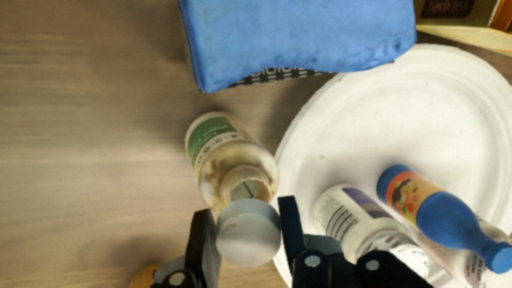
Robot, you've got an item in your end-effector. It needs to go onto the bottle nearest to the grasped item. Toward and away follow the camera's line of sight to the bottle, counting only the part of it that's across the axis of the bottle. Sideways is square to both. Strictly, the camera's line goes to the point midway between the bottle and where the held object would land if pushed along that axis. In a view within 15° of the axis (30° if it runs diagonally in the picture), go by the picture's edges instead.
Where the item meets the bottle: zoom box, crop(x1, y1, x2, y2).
crop(180, 160, 300, 280)
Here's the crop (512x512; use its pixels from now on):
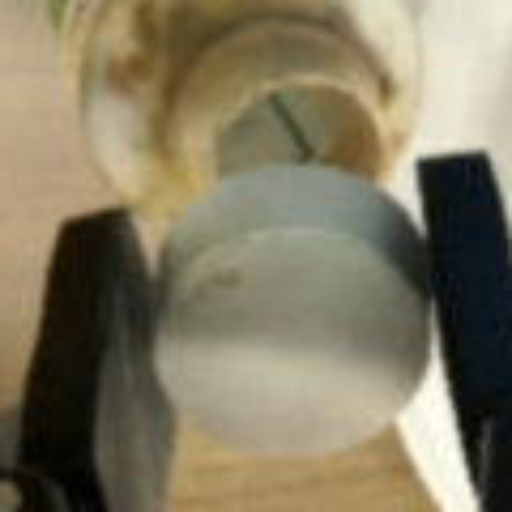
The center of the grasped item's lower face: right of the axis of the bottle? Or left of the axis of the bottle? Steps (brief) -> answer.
Leading end at (292, 277), bottle at (300, 163)
Gap along the axis ≈ 21.9 mm
Pushed straight on, it lands at (244, 186)
Its miss has a component of 60.3 px left
Scale that way ≈ 9.14 px/mm
Offset = 60.3 / 9.14 = 6.6 mm
Answer: Left
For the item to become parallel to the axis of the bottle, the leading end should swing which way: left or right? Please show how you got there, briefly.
Leading end at (292, 277)
10 mm back along its center line: (293, 342)
If it were straight, that would be at (318, 326)
The difference has a component of 30.0 px left
At about 10.69 px/mm, that's 30.0 / 10.69 = 2.8 mm
Its back end leans asin(2.8 / 10) = 16° that way, so its leading end points right
Answer: Left
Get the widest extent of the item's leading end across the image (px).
275
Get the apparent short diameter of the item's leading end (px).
224
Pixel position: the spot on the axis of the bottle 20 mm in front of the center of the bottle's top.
(350, 244)
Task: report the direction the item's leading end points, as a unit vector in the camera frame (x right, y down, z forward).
[-0.02, -0.45, 0.90]
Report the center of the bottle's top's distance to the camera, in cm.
21.0 cm
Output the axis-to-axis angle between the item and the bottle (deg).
16
